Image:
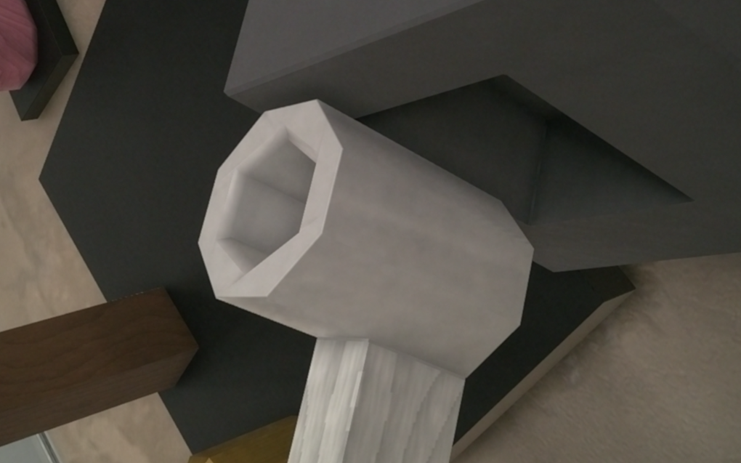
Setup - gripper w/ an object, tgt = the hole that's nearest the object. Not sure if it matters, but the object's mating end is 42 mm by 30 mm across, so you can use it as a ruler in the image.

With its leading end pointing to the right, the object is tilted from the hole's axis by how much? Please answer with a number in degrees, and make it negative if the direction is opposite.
1
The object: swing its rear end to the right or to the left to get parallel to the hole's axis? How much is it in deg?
1° right
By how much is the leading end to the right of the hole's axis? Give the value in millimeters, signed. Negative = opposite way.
-20
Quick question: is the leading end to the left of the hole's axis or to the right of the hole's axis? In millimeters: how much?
20 mm left
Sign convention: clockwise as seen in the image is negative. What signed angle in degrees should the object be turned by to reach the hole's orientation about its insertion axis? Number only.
2
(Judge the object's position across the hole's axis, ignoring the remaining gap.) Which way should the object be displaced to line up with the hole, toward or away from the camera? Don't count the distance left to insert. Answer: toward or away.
toward
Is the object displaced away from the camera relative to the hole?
Yes
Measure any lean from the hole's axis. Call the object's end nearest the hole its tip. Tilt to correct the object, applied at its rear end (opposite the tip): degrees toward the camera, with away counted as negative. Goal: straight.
3°
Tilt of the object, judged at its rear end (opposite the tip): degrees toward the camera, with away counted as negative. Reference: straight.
-3°
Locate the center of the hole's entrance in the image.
(518, 161)
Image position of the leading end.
(388, 157)
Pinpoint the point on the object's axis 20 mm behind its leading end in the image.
(360, 276)
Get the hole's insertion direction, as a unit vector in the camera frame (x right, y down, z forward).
[0.23, -0.92, 0.33]
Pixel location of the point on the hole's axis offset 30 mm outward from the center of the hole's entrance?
(487, 344)
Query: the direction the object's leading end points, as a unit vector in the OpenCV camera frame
[0.24, -0.93, 0.27]
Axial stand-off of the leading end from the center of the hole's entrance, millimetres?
3 mm
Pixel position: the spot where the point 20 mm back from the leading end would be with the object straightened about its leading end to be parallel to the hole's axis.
(362, 275)
